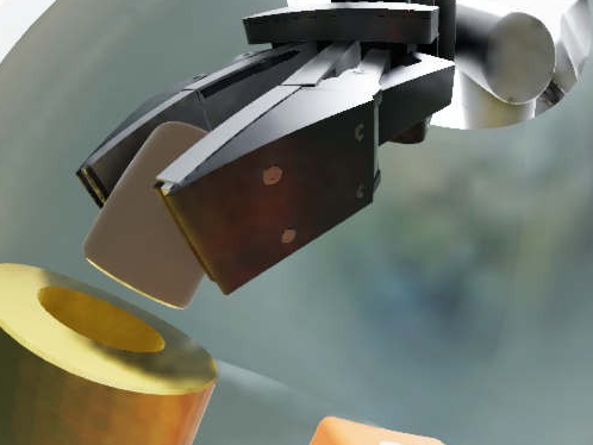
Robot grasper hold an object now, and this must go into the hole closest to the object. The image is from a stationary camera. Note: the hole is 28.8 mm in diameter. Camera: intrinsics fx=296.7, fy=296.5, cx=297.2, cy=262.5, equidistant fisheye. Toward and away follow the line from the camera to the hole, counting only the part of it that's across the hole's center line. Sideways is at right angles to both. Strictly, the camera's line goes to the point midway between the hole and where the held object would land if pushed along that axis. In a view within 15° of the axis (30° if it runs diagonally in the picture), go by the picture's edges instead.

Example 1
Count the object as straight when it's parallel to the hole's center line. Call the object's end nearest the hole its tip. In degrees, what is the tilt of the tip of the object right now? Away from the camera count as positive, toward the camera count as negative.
-3°
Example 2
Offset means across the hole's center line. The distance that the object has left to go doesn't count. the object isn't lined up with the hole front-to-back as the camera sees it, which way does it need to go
forward, toward the camera
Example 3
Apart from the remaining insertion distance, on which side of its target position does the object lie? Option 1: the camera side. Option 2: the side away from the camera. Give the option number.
2
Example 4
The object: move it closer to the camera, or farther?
Closer
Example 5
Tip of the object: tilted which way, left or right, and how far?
4° to the left
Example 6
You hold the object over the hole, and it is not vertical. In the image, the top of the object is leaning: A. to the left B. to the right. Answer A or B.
B
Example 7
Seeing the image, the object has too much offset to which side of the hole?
The right
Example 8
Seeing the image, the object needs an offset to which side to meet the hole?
The left
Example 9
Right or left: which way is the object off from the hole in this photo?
It's off to the right.
